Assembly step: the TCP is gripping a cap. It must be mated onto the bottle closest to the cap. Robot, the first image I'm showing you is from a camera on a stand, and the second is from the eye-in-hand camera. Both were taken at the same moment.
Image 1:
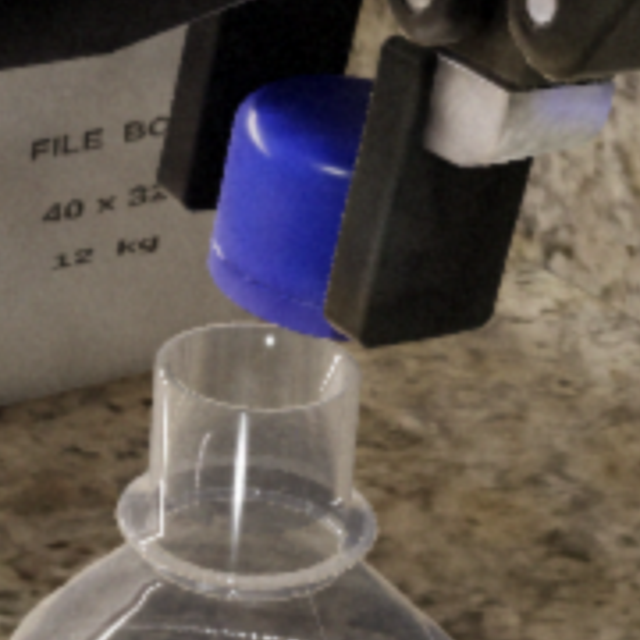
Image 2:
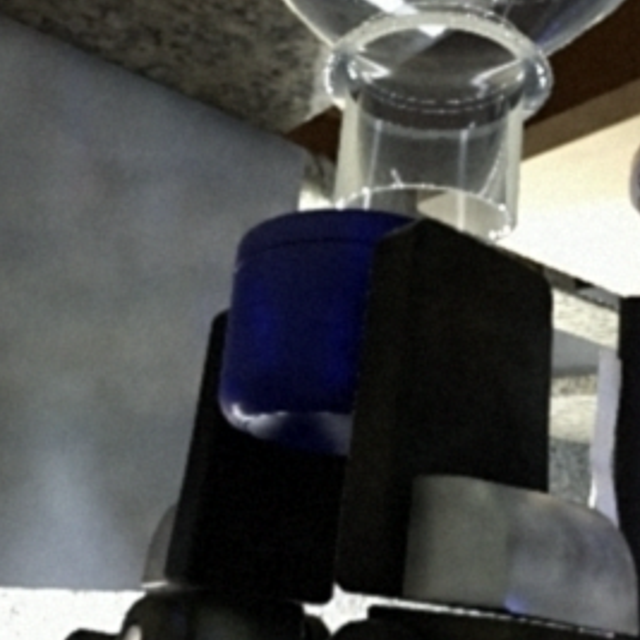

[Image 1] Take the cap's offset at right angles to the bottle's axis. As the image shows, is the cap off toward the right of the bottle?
Yes
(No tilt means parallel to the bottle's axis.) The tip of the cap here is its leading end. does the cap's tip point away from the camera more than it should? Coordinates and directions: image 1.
yes
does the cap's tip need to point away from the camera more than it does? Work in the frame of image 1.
no
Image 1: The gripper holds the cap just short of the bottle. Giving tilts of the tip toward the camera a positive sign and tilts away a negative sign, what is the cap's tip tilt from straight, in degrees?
-2°
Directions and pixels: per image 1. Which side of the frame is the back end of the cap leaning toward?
Right
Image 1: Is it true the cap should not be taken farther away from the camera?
Yes
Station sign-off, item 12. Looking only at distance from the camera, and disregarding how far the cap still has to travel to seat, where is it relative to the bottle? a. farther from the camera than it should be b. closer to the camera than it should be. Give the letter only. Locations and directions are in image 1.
a
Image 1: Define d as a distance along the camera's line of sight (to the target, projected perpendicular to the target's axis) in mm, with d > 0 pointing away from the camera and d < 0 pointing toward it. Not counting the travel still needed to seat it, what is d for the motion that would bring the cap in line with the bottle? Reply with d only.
-7
